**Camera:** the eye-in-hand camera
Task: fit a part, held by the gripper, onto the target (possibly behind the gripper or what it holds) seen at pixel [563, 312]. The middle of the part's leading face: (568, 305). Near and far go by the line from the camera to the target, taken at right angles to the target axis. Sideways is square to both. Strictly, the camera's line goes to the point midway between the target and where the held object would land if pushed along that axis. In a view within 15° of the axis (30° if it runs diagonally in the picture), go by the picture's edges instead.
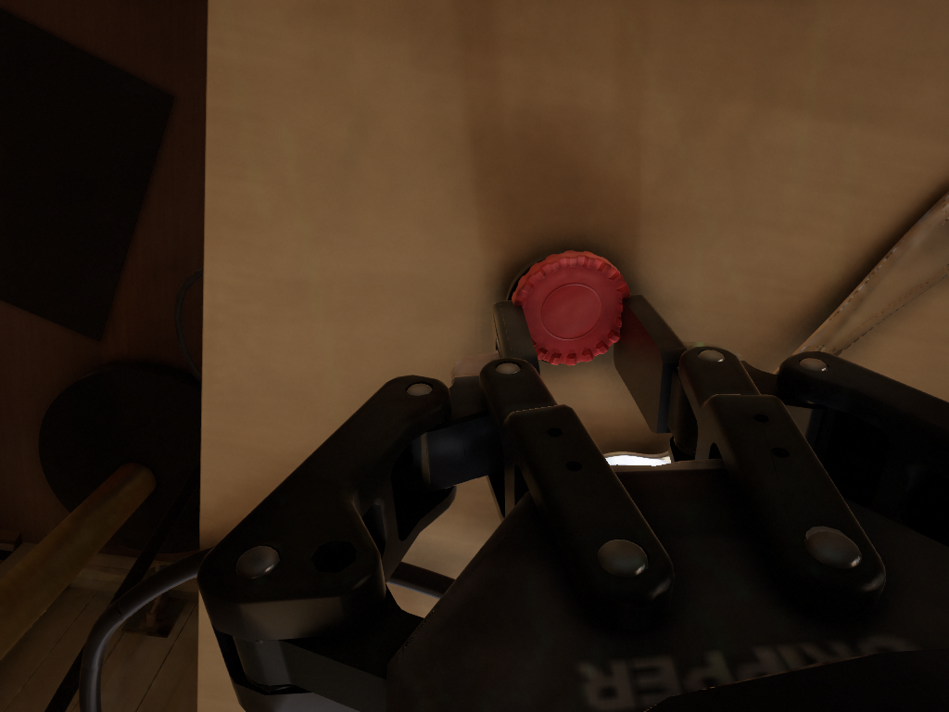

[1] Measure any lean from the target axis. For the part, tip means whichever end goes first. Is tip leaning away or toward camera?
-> toward

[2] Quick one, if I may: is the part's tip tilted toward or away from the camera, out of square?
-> Toward
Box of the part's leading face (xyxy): [510, 249, 626, 356]

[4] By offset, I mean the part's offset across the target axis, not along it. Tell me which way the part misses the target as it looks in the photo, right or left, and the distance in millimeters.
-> Right, 1.9 millimeters

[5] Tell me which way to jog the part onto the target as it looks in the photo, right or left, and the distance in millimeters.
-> Left, 1.9 millimeters
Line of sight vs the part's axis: 28 deg
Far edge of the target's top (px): (586, 360)
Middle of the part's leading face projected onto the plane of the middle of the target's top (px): (566, 302)

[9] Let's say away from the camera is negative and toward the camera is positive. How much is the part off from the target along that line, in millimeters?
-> +2.3 mm

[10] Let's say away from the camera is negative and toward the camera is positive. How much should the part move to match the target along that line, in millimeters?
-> -2.3 mm
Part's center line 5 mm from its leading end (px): (572, 313)
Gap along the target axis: 3.3 mm
